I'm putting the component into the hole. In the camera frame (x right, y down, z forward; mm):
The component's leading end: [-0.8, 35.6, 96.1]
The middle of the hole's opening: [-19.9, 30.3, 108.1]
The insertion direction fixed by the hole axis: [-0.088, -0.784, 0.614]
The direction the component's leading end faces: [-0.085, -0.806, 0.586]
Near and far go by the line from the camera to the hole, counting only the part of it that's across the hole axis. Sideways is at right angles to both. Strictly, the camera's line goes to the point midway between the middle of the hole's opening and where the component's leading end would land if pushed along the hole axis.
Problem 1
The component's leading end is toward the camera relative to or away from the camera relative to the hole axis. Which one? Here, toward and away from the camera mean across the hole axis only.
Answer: toward

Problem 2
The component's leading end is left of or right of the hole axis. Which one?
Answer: right

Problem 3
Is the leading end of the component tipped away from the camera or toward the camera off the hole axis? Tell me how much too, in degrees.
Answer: toward, 2 degrees
